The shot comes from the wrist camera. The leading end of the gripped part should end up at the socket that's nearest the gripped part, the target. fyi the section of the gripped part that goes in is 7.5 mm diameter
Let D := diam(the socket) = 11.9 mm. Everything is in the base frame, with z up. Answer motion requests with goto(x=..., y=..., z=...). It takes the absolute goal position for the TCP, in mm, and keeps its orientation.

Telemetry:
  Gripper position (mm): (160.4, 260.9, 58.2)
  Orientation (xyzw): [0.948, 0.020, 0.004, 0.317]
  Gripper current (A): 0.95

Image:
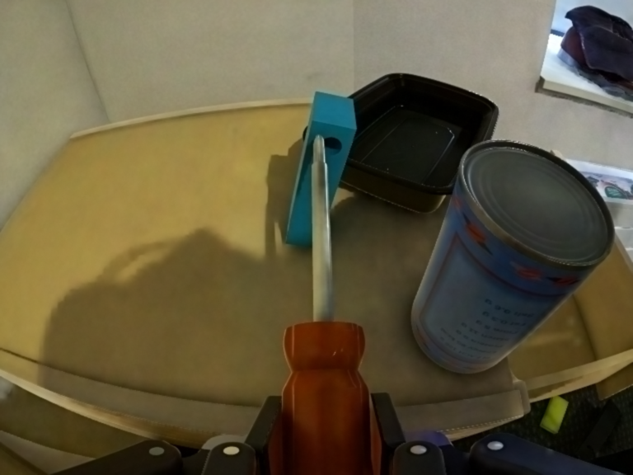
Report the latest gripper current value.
0.95 A
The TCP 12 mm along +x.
goto(x=172.4, y=260.9, z=58.2)
